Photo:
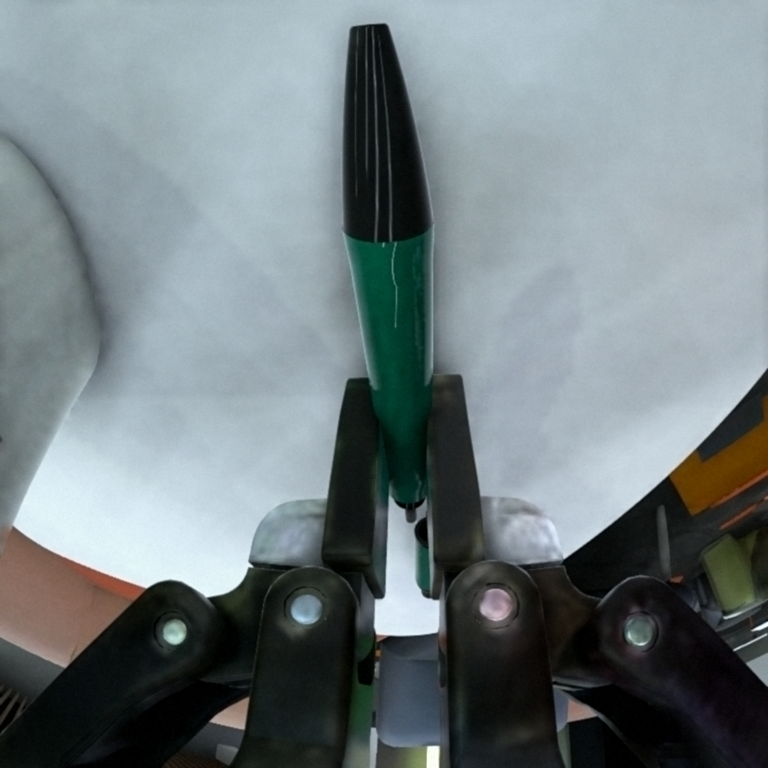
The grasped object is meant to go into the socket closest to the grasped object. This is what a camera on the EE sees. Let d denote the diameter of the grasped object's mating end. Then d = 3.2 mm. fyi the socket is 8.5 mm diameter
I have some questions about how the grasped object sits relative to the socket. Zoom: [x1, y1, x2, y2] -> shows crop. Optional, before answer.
[350, 420, 540, 610]
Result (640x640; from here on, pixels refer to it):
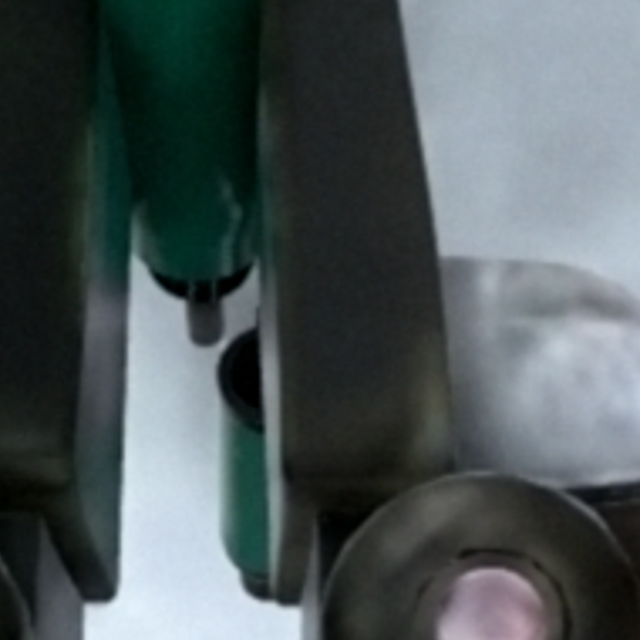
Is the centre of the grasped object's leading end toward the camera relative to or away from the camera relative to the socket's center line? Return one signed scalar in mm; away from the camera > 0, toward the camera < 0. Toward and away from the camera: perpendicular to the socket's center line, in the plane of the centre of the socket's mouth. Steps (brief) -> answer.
Leading end at x=205, y=330, socket at x=276, y=372
Gap along the axis ≈ 13.4 mm
Pushed straight in, it lands at x=209, y=405
Its miss has a component of 31.7 px toward the camera
Scale that way ≈ 9.23 px/mm
Offset = 31.7 / 9.23 = 3.4 mm
Answer: -3.4
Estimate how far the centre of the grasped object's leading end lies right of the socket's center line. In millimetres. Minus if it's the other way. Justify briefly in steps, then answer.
Leading end at x=205, y=330, socket at x=276, y=372
Gap along the axis ≈ 13.4 mm
Pushed straight in, it lands at x=209, y=405
Its miss has a component of 67.1 px left
Scale that way ≈ 10.81 px/mm
Offset = 67.1 / 10.81 = 6.2 mm
Answer: -6.2
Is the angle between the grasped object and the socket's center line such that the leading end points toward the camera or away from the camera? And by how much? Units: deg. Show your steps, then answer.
If it were straight, the grasped object would be seen about 32° from end-on
It's seen about 22° from end-on
Its rear end leans 32 - 22 = 10° toward the camera, so its leading end points away from the camera
Answer: 10 degrees away
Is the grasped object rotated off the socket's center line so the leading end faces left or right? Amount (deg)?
0 degrees
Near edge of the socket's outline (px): x=277, y=412
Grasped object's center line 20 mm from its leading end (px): x=198, y=226
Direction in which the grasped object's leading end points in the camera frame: [0.08, 0.66, 0.75]
